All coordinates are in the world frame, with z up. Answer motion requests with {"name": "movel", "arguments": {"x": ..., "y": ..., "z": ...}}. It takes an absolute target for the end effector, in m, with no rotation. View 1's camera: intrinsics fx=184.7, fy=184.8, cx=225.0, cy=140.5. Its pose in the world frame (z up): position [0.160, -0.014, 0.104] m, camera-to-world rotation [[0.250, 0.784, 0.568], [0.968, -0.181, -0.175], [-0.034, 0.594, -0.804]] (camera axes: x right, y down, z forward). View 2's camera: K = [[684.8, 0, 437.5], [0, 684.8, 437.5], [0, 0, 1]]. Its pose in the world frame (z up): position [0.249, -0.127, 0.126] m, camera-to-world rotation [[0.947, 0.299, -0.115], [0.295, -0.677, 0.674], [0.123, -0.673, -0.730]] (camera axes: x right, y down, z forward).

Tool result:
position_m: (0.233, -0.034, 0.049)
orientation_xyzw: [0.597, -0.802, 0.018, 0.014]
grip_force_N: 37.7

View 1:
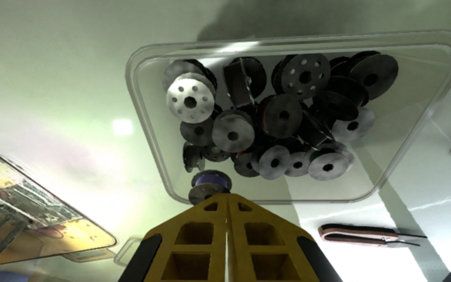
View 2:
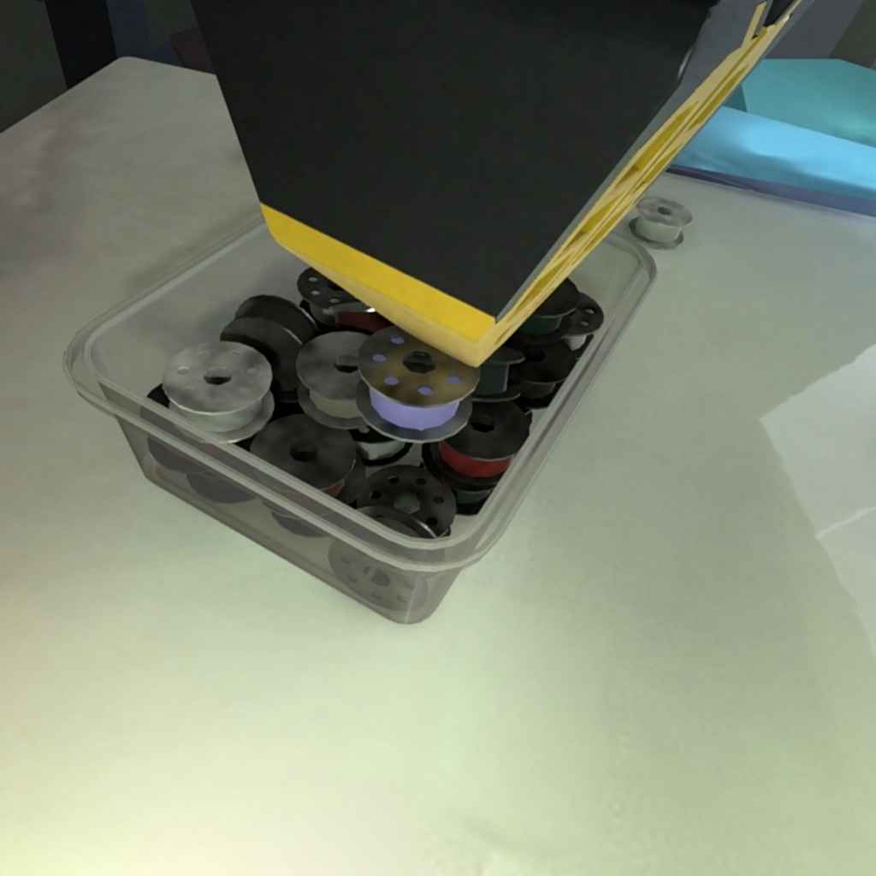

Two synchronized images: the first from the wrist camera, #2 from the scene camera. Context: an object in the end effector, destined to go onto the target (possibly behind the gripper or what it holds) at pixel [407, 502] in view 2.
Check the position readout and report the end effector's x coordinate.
0.233

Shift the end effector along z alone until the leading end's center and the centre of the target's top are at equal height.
{"name": "movel", "arguments": {"x": 0.233, "y": -0.034, "z": 0.020}}
